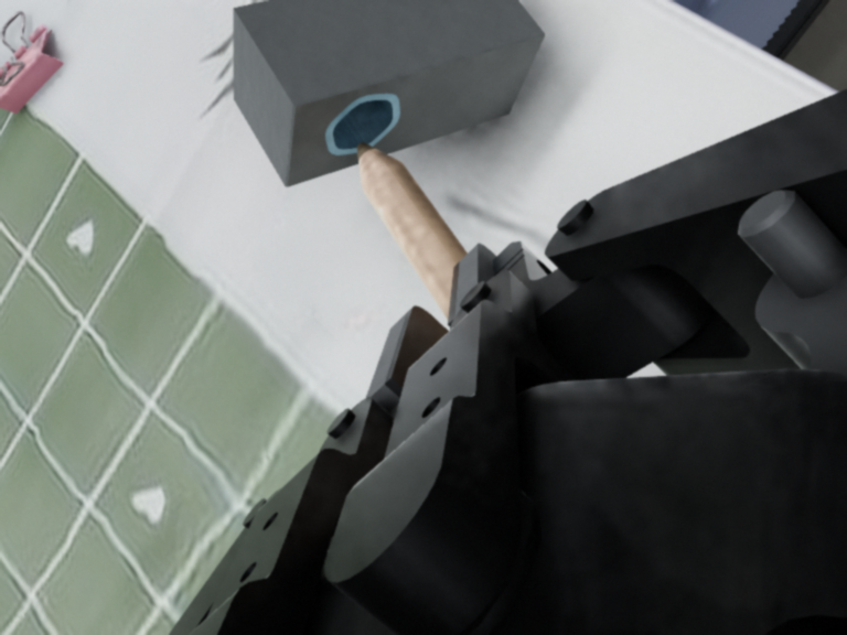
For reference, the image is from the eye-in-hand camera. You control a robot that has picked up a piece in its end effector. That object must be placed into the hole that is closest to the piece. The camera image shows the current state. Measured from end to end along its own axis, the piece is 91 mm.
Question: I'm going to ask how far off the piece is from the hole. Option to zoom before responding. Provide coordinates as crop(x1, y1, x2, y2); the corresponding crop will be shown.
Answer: crop(180, 30, 480, 330)
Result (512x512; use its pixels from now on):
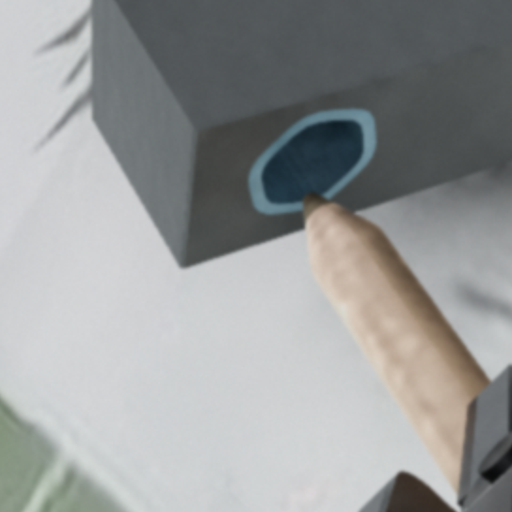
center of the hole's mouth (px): (313, 163)
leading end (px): (310, 199)
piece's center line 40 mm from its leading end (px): (439, 387)
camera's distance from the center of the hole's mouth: 19.3 cm
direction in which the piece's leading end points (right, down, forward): [-0.46, -0.73, 0.51]
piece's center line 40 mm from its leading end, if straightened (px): (450, 416)
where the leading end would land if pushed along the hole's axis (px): (300, 183)

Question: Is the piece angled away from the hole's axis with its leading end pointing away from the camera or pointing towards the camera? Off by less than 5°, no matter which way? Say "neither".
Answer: away

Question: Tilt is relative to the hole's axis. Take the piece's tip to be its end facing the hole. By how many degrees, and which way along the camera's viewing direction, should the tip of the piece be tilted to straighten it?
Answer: 13° toward the camera

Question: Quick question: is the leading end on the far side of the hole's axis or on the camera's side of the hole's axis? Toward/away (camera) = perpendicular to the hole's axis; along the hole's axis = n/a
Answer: far side

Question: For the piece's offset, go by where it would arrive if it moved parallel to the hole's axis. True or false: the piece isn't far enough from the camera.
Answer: False
